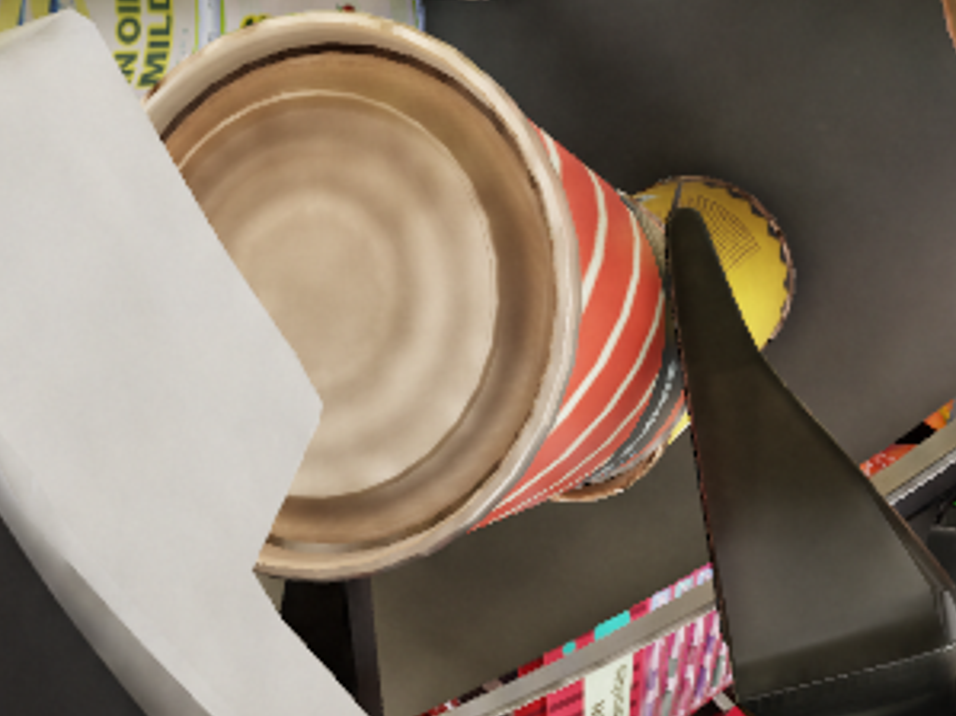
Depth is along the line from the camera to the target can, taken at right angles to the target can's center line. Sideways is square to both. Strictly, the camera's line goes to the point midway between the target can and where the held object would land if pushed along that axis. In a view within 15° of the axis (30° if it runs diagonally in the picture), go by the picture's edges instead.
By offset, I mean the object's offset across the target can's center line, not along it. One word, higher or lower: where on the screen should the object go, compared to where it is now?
lower
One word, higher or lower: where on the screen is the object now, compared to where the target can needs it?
higher
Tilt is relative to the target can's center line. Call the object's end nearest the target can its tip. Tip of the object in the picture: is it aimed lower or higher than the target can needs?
lower
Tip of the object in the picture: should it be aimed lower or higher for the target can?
higher
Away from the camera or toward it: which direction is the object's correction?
Away from the camera.
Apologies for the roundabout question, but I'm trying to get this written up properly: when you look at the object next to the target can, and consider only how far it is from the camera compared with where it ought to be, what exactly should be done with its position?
Move it farther from the camera
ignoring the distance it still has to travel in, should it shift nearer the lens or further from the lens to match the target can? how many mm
further from the lens, 18.9 mm
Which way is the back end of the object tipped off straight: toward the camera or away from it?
The back end is tipped toward the camera.
